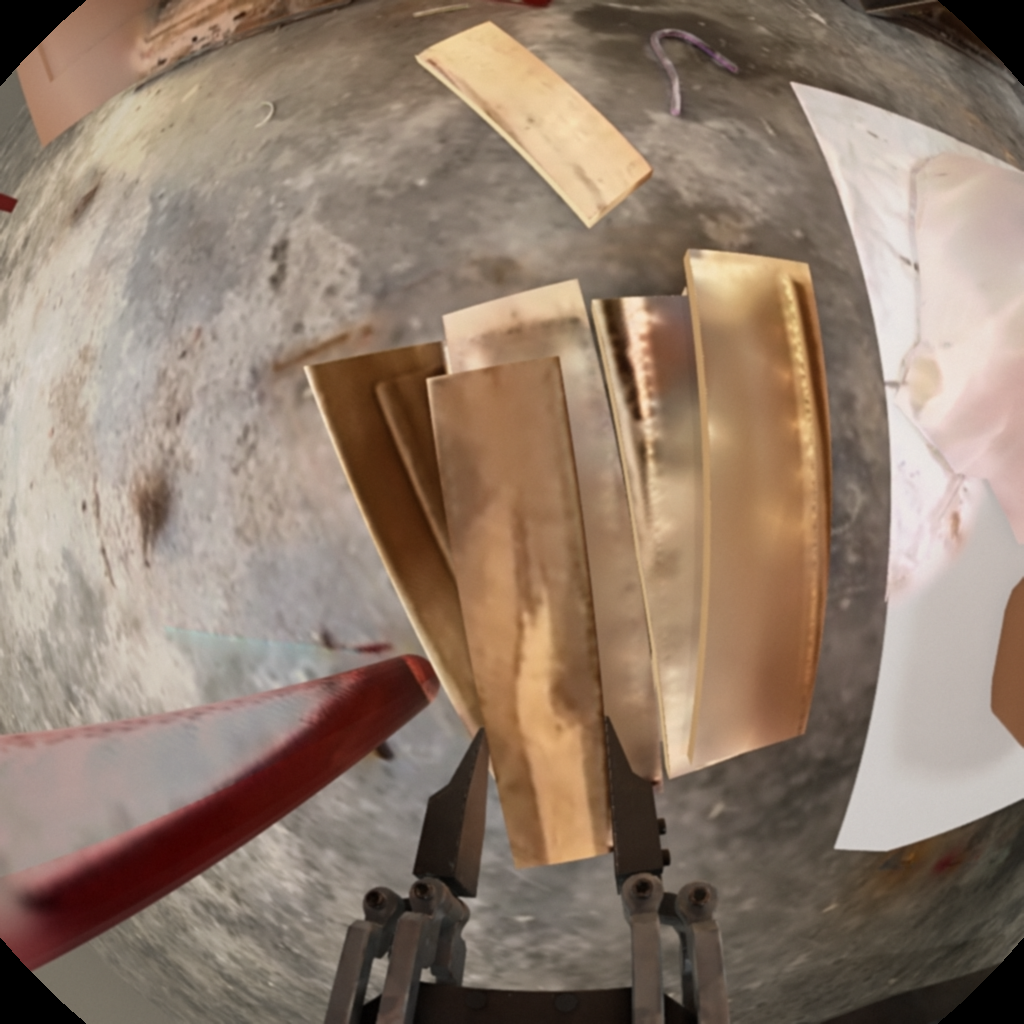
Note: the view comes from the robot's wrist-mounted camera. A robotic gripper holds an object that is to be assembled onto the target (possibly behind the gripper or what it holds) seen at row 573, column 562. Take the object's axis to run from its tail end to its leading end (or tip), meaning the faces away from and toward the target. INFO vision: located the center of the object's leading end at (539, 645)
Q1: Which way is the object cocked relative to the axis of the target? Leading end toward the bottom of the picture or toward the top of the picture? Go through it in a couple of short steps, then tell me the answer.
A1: Leading end at (539, 645)
10 mm back along its center line: (536, 654)
If it were straight, that would be at (536, 655)
The difference has a component of 1.0 px toward the top of the picture
At about 2.93 px/mm, that's 1.0 / 2.93 = 0.3 mm
Its tail end leans asin(0.3 / 10) = 2° that way, so its leading end points toward the bottom of the picture
=> down
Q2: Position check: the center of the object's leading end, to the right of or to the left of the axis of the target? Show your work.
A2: Leading end at (539, 645), target at (562, 573)
Gap along the axis ≈ 11.3 mm
Pushed straight on, it lands at (542, 635)
Its miss has a component of 18.8 px to the left
Scale that way ≈ 2.82 px/mm
Offset = 18.8 / 2.82 = 6.7 mm
=> left
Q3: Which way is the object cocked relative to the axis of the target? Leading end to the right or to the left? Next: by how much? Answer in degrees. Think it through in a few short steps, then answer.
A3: Leading end at (539, 645)
10 mm back along its center line: (536, 654)
If it were straight, that would be at (536, 655)
The difference has a component of 0.3 px to the left
At about 3.16 px/mm, that's 0.3 / 3.16 = 0.1 mm
Its tail end leans asin(0.1 / 10) = 1° that way, so its leading end points to the right
=> 1° right
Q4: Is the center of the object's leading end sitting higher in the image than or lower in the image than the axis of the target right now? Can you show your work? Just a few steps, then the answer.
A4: Leading end at (539, 645), target at (562, 573)
Gap along the axis ≈ 11.3 mm
Pushed straight on, it lands at (542, 635)
Its miss has a component of 62.6 px toward the bottom of the picture
Scale that way ≈ 2.72 px/mm
Offset = 62.6 / 2.72 = 23.0 mm
=> lower
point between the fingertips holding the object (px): (545, 724)
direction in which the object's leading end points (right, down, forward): [0.16, -0.01, 0.99]
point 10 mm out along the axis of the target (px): (561, 578)
